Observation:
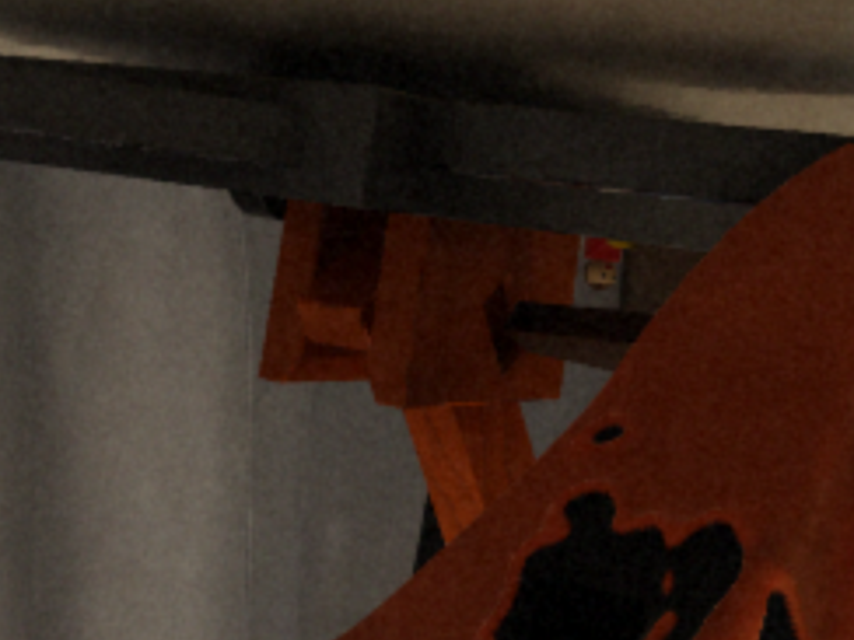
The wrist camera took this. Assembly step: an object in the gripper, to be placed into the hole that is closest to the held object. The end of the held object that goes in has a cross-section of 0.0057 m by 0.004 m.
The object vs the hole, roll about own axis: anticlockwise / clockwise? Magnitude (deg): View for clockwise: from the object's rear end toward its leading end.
Hard to tell from this view: somewhere between 10° anticlockwise and 42° anticlockwise. I'd look again from closer, or from another side.

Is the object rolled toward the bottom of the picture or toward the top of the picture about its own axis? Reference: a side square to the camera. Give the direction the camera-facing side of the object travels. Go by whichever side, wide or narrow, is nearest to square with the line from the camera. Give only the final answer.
up

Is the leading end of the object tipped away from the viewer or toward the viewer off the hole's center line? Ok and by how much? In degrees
away, 23°

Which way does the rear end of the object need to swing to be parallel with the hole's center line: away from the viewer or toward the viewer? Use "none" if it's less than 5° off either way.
away

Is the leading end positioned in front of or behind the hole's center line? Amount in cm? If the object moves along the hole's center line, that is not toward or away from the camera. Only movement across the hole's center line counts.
behind, 0.02 cm

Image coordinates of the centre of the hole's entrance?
[505, 325]

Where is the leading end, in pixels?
[522, 326]

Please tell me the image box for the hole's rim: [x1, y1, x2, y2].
[485, 281, 524, 369]

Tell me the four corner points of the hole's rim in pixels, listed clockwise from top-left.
[507, 281], [524, 342], [503, 369], [485, 306]

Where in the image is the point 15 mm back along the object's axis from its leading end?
[603, 339]

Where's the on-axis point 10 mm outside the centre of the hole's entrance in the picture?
[580, 336]

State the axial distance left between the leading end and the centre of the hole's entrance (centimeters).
0.22 cm

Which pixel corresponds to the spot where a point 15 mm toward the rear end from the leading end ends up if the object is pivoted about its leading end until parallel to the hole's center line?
[638, 343]

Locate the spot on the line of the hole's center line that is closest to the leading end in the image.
[521, 327]

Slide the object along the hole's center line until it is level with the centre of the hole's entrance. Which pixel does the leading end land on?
[506, 323]

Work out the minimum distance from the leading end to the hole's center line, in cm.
0.03 cm
